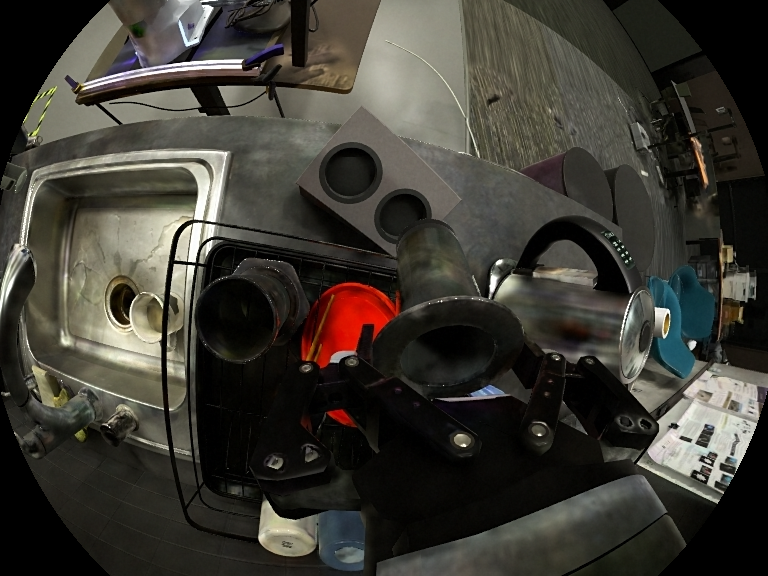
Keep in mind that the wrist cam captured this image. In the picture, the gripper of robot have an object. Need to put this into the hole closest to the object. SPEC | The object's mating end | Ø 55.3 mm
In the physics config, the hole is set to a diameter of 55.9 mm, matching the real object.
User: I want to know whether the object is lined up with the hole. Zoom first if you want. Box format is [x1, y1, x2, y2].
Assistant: [300, 140, 570, 410]
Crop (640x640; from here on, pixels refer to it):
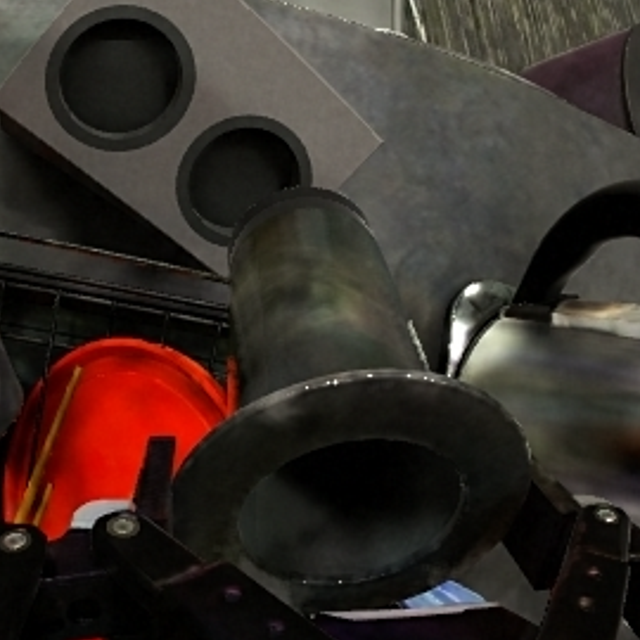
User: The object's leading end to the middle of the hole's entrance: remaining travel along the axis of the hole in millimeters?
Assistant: Can't tell exactly at this size: probably 76 to 109 mm. A closer look would help.
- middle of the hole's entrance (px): [245, 183]
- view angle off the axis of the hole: 21°
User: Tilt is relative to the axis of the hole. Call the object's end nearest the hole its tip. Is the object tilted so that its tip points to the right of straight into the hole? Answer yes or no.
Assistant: yes
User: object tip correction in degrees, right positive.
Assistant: -11
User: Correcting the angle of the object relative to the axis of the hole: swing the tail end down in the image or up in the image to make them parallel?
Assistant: up
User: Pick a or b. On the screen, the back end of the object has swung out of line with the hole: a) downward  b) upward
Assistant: a
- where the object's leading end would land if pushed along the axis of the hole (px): [248, 189]
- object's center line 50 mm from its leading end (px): [319, 332]
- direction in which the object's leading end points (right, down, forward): [0.03, -0.59, 0.80]
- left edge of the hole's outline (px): [187, 186]
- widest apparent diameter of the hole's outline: 115 px
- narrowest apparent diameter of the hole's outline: 106 px
